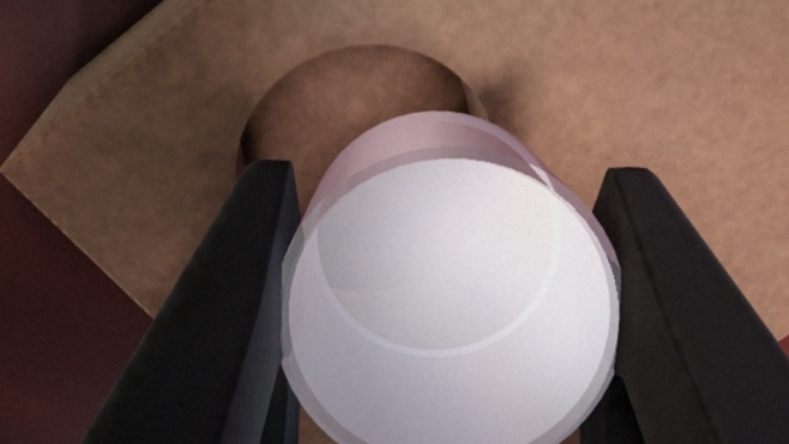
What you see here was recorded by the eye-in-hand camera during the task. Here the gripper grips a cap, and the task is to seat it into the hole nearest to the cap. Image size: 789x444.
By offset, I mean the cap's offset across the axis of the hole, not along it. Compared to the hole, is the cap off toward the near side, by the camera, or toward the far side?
Toward the far side, 3.9 mm.
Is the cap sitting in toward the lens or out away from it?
out
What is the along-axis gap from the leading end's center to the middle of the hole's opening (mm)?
12.0 mm
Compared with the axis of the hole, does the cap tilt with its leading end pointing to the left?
No
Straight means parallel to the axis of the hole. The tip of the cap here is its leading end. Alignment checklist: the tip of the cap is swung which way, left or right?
right
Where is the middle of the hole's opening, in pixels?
(368,175)
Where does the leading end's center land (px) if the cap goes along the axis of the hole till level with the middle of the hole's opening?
(416,193)
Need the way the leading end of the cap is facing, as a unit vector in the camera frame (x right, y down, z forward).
[0.04, -0.24, 0.97]
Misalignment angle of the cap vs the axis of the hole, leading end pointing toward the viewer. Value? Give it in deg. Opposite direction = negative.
-13
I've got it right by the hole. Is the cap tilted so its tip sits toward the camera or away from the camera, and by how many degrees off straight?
Tip away from the camera, 13°
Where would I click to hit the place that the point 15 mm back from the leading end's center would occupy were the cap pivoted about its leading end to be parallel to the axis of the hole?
(466,316)
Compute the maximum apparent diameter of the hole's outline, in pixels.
263 px
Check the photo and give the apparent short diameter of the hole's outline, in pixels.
244 px
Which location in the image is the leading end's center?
(435,239)
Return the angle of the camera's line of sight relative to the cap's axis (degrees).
14 degrees
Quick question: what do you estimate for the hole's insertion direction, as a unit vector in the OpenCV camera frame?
[-0.10, -0.42, 0.90]
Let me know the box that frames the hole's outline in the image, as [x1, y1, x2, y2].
[235, 43, 496, 291]
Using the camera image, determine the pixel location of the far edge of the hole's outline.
(407,283)
